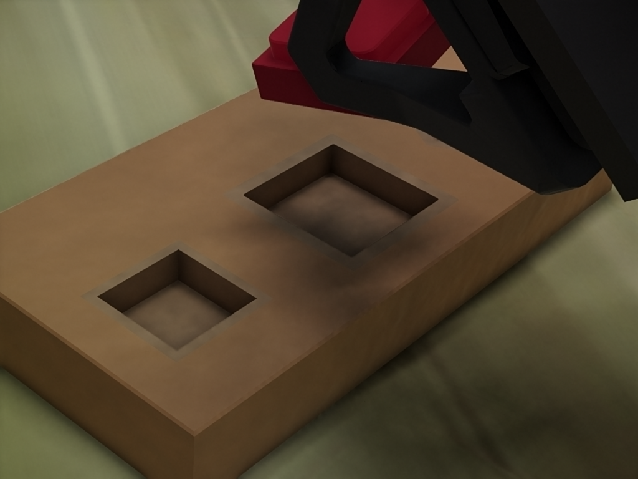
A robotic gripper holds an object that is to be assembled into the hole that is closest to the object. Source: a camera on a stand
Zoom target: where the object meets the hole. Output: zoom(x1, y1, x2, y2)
zoom(190, 0, 540, 350)
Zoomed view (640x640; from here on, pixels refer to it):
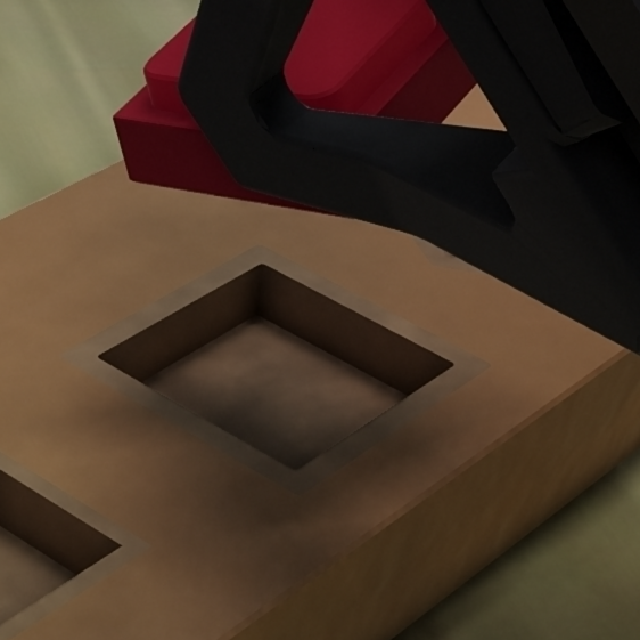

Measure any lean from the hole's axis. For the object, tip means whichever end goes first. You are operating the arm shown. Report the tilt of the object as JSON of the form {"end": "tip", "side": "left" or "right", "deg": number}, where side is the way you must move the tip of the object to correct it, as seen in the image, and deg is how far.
{"end": "tip", "side": "left", "deg": 16}

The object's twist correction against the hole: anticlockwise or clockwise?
The twist correction is clockwise.

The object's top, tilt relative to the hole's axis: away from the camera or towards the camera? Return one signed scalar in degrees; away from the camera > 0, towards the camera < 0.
-3

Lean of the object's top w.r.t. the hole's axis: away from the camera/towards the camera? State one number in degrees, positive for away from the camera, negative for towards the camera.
-3

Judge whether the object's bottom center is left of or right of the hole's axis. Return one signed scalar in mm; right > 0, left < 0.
1

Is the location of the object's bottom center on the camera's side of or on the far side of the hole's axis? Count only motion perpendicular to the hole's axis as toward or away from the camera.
camera's side

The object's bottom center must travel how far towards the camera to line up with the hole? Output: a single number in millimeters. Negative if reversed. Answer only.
-3

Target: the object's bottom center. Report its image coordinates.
(308, 131)

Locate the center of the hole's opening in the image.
(277, 360)

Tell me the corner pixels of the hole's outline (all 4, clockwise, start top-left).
(95, 356), (261, 262), (456, 364), (295, 471)

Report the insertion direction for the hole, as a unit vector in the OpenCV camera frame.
[-0.08, 0.80, 0.59]

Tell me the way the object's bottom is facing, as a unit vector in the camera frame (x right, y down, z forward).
[0.20, 0.77, 0.60]

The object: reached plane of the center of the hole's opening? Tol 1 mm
no

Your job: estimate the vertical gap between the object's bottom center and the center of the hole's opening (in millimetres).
35

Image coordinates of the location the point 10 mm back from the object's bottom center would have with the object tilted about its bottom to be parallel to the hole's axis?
(317, 56)

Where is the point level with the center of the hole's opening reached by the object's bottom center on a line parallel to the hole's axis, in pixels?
(282, 374)
